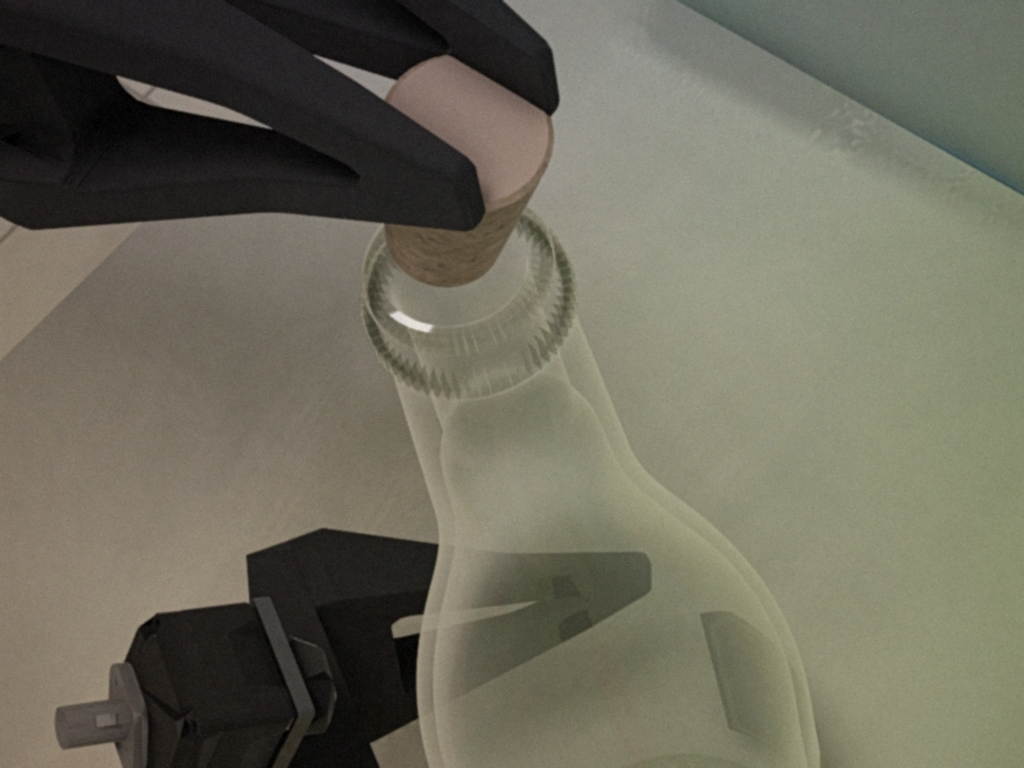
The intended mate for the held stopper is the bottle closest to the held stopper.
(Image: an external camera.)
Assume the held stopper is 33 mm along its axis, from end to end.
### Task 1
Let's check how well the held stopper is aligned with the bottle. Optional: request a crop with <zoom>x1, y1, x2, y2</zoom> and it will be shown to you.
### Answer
<zoom>280, 0, 640, 360</zoom>
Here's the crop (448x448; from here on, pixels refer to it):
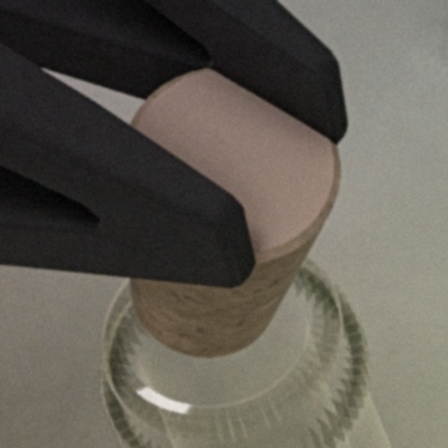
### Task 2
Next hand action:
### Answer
Swing the held stopper's tail end 13° left and 15° away from the camera, pivoting on its lower end. Then guide it straight in.
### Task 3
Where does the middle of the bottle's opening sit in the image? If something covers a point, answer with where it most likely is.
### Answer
(217, 322)
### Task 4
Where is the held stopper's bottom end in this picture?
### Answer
(203, 292)
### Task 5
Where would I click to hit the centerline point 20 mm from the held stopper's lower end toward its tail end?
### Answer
(220, 217)
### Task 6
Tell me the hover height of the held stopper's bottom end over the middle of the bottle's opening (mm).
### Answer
5.9
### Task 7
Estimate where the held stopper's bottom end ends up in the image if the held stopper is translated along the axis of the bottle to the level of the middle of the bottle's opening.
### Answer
(213, 321)
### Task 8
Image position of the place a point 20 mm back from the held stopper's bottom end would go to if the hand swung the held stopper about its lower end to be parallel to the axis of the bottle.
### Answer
(166, 188)
